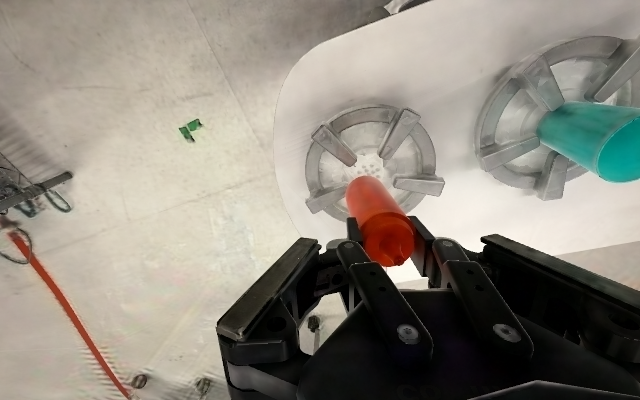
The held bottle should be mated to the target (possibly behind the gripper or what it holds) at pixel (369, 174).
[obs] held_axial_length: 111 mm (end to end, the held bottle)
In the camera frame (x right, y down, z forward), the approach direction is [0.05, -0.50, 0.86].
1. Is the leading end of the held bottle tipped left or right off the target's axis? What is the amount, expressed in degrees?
5° left
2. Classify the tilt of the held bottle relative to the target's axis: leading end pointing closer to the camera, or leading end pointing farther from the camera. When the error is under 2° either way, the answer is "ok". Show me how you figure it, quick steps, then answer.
Leading end at [365, 194]
50 mm back along its center line: [375, 214]
If it were straight, that would be at [372, 227]
The difference has a component of 11.5 px closer to the camera
At about 1.13 px/mm, that's 11.5 / 1.13 = 10.2 mm
Its rear end leans asin(10.2 / 50) = 12° that way, so its leading end points farther from the camera
=> Farther
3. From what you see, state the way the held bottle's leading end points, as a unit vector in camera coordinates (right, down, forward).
[0.02, -0.30, 0.95]
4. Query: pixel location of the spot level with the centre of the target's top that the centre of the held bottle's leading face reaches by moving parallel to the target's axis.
[361, 177]
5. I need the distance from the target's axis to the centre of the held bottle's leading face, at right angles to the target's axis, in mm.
8.4
